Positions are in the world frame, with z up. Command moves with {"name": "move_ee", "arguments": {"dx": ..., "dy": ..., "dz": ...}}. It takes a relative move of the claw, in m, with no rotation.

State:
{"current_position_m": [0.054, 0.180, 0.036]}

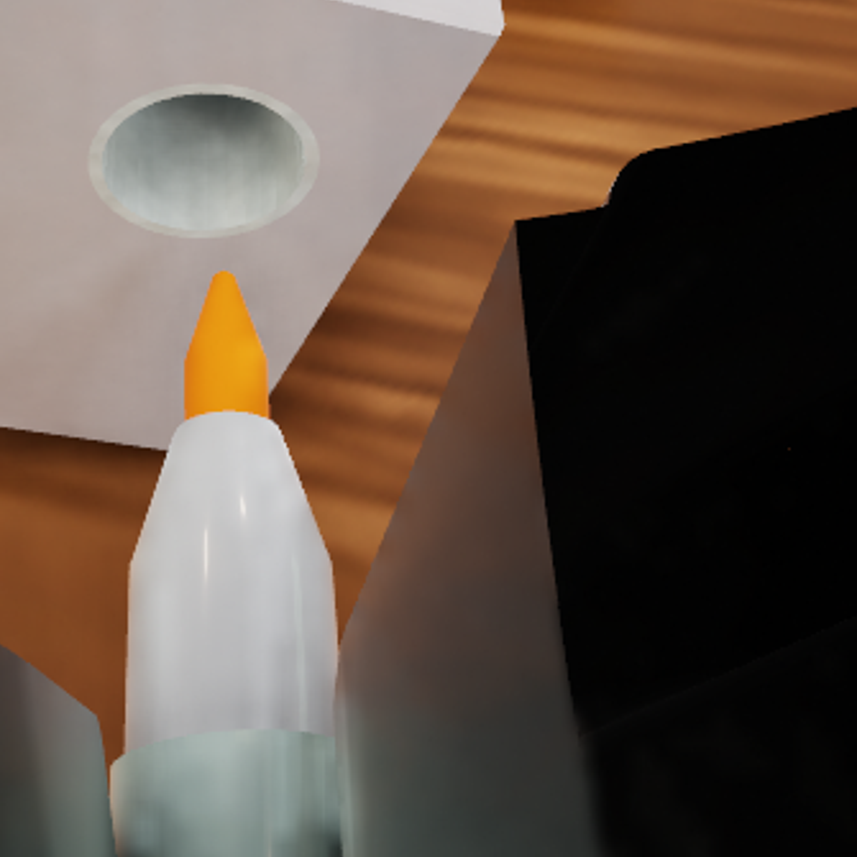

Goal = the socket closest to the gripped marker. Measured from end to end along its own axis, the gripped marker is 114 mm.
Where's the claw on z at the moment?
0.036 m
